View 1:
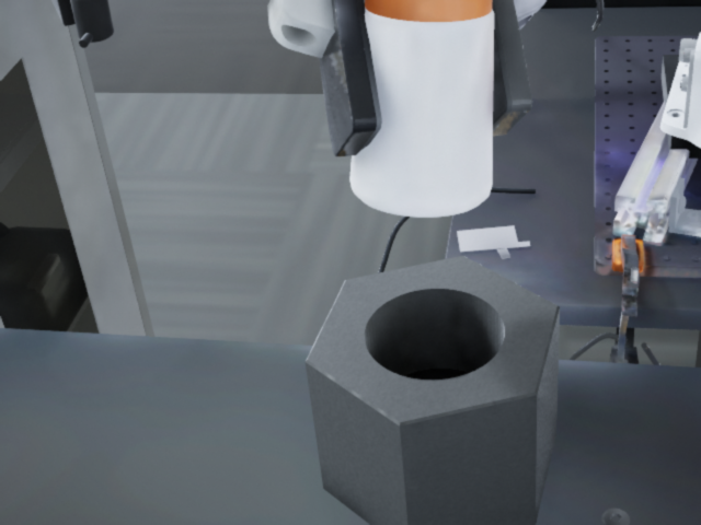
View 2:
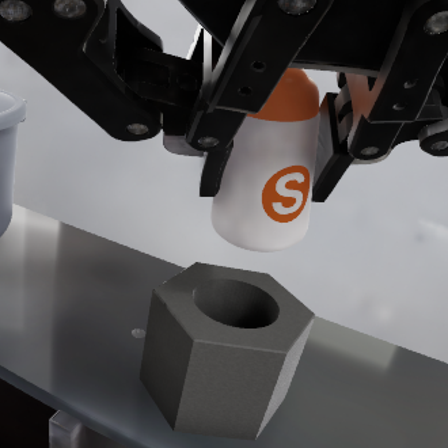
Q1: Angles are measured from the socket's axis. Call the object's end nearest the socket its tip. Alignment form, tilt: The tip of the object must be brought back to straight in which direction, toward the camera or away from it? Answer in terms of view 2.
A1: The tip must be brought back 12° toward the camera.
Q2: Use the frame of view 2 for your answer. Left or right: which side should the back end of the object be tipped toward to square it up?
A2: Right
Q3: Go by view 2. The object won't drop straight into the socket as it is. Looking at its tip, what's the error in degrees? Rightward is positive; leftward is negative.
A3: +6°
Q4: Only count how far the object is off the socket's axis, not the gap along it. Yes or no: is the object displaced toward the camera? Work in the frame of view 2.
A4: Yes
